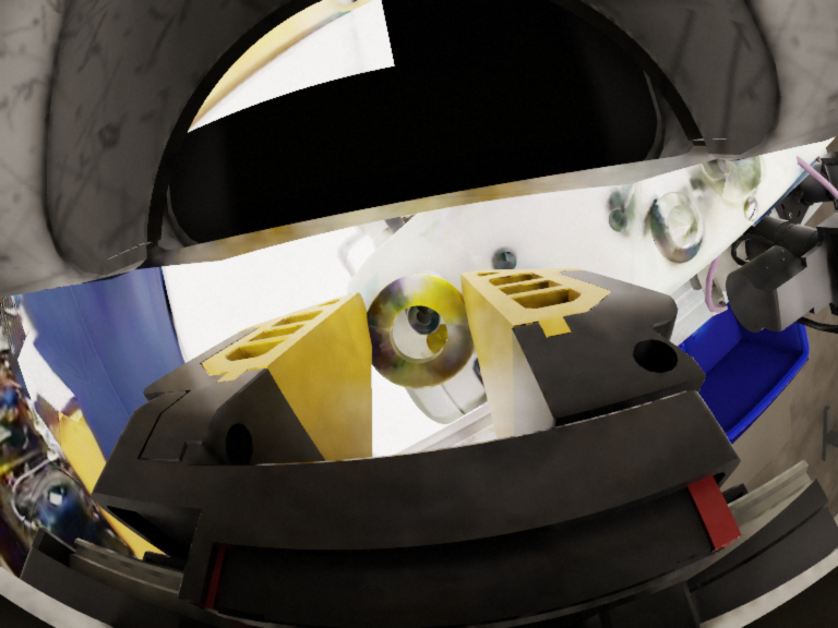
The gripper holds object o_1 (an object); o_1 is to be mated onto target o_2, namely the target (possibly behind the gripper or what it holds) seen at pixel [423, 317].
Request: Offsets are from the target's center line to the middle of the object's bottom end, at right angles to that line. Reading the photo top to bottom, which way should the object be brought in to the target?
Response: Toward the top
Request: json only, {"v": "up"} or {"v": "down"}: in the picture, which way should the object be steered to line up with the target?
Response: {"v": "up"}
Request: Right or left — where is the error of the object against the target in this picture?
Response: Left
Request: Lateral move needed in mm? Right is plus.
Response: 1.7 mm
